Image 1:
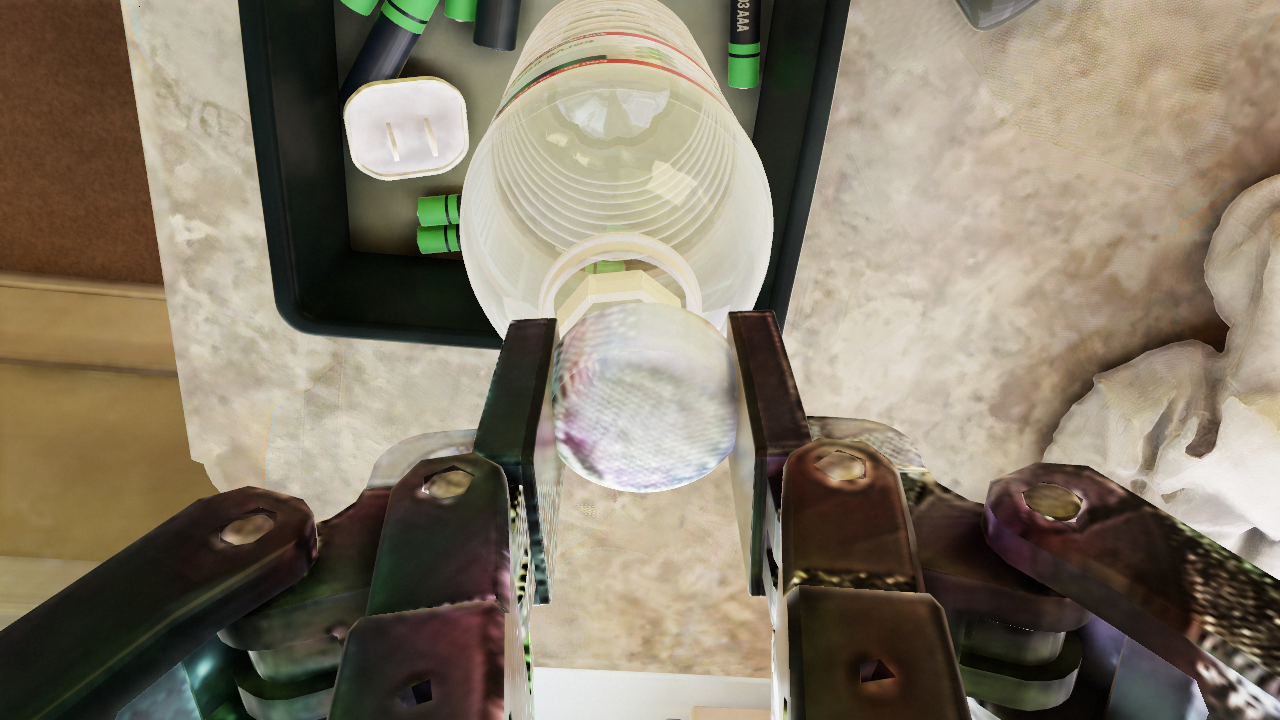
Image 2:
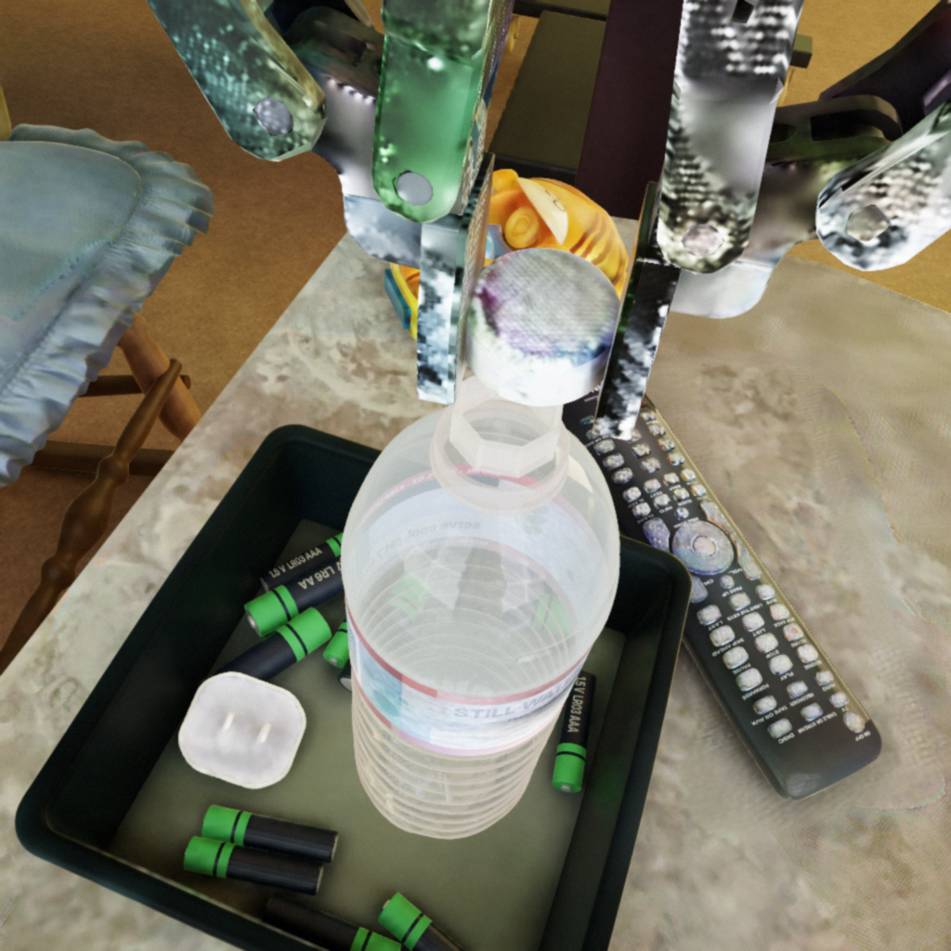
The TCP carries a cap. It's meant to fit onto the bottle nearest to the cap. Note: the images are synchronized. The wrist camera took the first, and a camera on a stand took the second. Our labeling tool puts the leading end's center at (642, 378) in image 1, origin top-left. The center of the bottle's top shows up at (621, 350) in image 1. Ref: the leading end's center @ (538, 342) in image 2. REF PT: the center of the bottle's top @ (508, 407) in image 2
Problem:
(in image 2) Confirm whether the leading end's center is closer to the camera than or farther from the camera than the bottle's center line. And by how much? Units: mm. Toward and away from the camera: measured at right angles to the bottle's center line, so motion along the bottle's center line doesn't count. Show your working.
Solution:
Image 2: leading end at (538, 342), bottle at (508, 407)
Image 1: leading end at (642, 378), bottle at (621, 350)
Let g be the gap along the axis, d the offset away from image 2's camera, and s the offset to the right in image 2
s ≈ 3.0 mm
In image 2 it looks 12.2 mm out along the axis: 0.67 g + 0.74 d - 0.01 s = 12.2
In image 1 it looks 4.1 mm out along the axis: 0.48 g - 0.88 d - 0.04 s = 4.1
Solving: g = 14.7 mm, d = 3.2 mm
=> 3.2 mm farther
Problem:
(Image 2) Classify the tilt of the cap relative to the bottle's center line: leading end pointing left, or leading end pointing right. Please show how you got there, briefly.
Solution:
Leading end at (538, 342)
10 mm back along its center line: (544, 306)
If it were straight, that would be at (547, 299)
The difference has a component of 2.0 px left
At about 6.01 px/mm, that's 2.0 / 6.01 = 0.3 mm
Its tail end leans asin(0.3 / 10) = 2° that way, so its leading end points right
=> Right
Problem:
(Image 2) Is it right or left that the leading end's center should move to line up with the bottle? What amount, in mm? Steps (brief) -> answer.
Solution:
Leading end at (538, 342), bottle at (508, 407)
Gap along the axis ≈ 14.7 mm
Pushed straight on, it lands at (526, 398)
Its miss has a component of 15.8 px right
Scale that way ≈ 5.32 px/mm
Offset = 15.8 / 5.32 = 3.0 mm
=> 3.0 mm left
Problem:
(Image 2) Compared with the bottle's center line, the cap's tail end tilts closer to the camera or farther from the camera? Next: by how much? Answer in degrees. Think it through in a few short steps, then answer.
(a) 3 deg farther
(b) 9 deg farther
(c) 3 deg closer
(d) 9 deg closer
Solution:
If it were straight, the cap would be seen about 46° from end-on
It's seen about 37° from end-on
Its tail end leans 46 - 37 = 9° closer to the camera, so its leading end points farther from the camera
=> d
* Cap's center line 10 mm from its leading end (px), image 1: (644, 426)
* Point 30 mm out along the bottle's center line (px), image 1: (626, 462)
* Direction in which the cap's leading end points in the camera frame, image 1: [-0.01, -0.63, 0.78]
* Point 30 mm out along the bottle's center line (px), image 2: (532, 284)
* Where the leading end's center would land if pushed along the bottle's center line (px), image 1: (639, 330)
